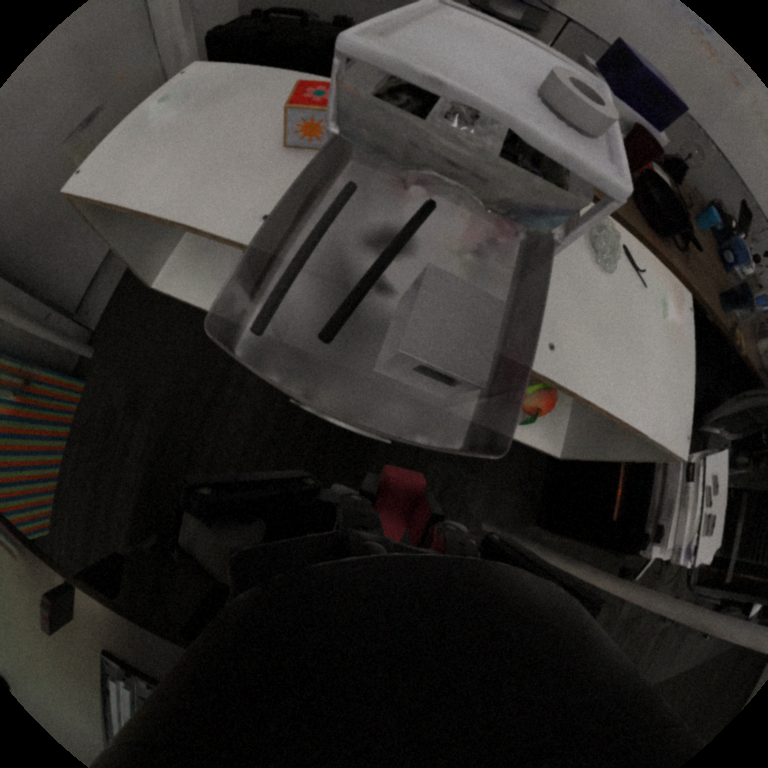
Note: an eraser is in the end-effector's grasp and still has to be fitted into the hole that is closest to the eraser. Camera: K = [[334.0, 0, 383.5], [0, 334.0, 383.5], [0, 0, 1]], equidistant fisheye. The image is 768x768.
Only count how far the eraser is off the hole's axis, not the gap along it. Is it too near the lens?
No
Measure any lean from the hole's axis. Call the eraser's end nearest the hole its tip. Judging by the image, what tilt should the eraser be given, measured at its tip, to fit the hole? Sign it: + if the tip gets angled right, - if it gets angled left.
-3°
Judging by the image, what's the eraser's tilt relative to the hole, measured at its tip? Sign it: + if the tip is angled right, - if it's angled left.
3°
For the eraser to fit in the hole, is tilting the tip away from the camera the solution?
Yes
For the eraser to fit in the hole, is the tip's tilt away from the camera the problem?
No
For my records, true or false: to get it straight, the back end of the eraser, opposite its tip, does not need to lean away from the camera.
True
